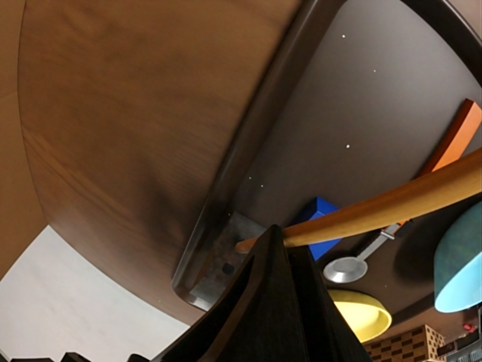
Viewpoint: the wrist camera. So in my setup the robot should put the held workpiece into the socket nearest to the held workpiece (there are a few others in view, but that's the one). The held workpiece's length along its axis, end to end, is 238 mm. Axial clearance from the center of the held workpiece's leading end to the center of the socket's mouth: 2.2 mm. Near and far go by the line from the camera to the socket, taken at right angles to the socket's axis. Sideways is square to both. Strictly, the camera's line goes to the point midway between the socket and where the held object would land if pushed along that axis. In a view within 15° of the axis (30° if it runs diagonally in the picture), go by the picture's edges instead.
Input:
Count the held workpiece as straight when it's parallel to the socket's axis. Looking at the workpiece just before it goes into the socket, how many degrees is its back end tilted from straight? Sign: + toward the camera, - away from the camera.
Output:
+25°

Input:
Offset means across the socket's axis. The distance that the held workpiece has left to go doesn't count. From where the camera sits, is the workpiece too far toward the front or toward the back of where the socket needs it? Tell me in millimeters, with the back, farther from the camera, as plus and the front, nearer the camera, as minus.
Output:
-7 mm

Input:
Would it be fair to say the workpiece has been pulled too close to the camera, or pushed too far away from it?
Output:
pulled

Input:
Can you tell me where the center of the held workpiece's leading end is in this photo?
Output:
[239, 248]

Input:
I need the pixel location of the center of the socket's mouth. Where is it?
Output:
[239, 240]

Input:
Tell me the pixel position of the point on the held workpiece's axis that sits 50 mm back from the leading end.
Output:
[270, 241]

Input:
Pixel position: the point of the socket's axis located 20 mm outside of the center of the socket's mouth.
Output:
[252, 225]

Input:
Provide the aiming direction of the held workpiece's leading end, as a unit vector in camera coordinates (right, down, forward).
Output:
[-0.29, 0.35, 0.89]

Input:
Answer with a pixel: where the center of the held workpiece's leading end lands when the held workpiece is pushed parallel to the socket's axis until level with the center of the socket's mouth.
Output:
[238, 249]
